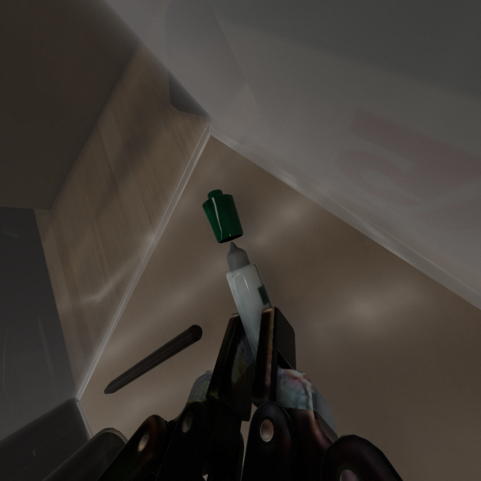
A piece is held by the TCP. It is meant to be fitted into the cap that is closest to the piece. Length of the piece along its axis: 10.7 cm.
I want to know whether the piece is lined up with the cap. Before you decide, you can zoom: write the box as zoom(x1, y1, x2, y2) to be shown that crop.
zoom(160, 210, 290, 340)
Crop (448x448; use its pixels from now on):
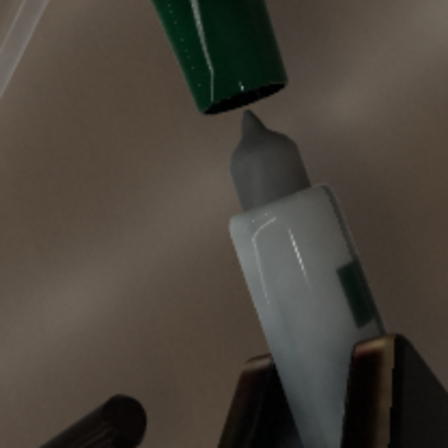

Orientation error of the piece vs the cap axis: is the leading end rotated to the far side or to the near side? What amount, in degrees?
far side, 1 degree

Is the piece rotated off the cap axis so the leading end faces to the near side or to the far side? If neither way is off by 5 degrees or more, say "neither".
neither

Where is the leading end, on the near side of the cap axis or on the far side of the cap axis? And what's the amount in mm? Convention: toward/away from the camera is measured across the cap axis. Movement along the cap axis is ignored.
Unclear from this view: somewhere between 6 mm to the near side and 4 mm to the far side. A closer look or another angle would help.

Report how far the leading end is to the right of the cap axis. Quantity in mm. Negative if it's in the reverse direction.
0

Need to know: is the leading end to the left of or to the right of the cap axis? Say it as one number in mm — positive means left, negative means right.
0
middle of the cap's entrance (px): (245, 98)
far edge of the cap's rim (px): (247, 104)
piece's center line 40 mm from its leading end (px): (334, 356)
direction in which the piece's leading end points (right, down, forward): [-0.34, -0.93, 0.14]
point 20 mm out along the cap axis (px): (288, 220)
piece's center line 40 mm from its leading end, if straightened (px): (334, 354)
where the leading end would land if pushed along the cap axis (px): (243, 101)
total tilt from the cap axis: 1 degree
